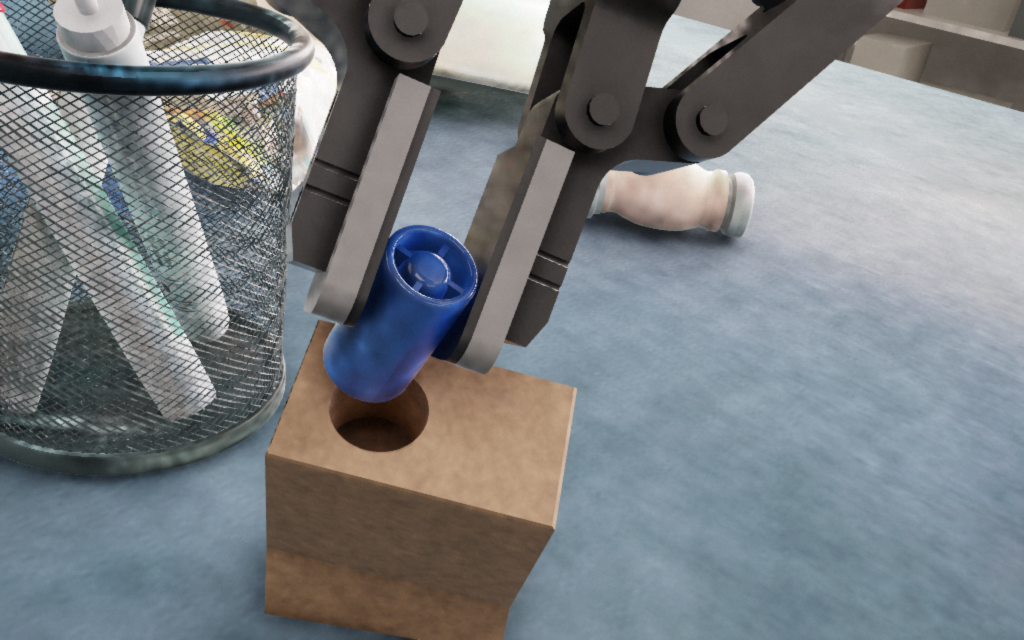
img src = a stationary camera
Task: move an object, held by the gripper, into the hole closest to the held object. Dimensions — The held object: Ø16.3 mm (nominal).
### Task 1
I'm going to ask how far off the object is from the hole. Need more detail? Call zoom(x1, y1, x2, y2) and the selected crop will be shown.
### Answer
zoom(210, 160, 560, 510)
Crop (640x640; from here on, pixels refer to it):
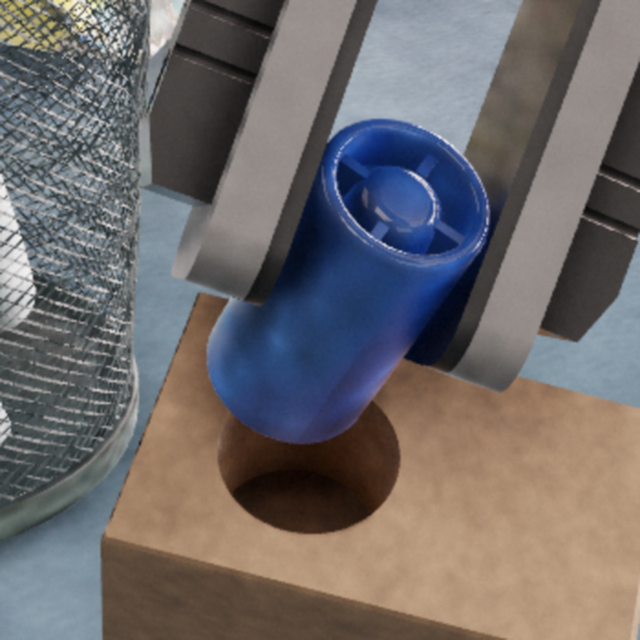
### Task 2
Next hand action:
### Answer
Swing the object's tail end 14.7° to the left, pivoting on its leading end. Move the object 3.3 mm to the right and 6.2 mm nearer to the camera. Then slide it straight in.
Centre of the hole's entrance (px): (309, 452)
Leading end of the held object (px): (288, 369)
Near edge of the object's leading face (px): (276, 442)
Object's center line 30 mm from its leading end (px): (407, 192)
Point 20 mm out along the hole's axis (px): (330, 334)
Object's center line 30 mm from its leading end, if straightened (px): (317, 167)
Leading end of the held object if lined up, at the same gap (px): (313, 429)
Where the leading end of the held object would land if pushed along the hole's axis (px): (284, 394)
